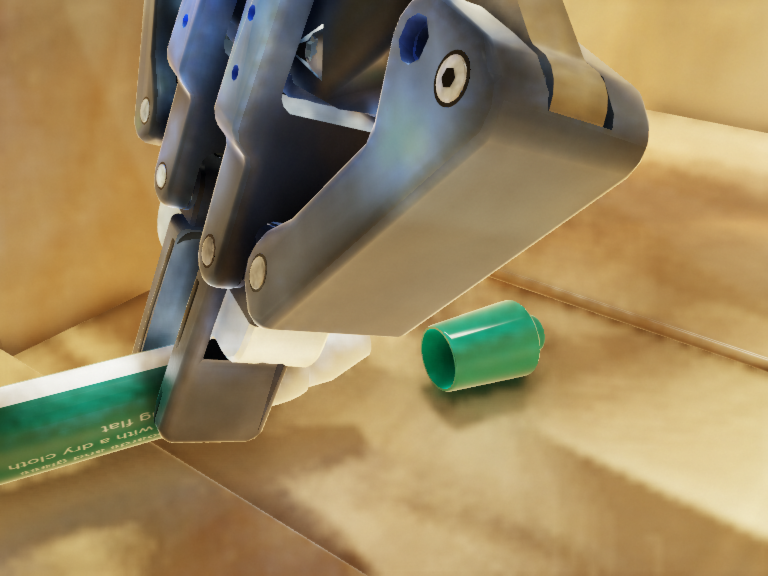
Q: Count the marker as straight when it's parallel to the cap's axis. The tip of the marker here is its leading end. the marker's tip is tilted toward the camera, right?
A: yes

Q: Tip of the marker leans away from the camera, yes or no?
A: No

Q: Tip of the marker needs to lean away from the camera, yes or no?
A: Yes

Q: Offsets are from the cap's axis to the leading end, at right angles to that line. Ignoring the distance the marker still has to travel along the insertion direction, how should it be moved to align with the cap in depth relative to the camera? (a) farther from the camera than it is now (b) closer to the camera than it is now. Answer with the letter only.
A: a

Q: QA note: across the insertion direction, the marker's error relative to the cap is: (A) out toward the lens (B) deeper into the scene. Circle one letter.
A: A

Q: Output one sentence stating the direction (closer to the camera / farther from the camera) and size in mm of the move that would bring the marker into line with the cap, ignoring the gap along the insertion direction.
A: Move it 2 mm farther from the camera.

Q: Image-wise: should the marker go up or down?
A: Down
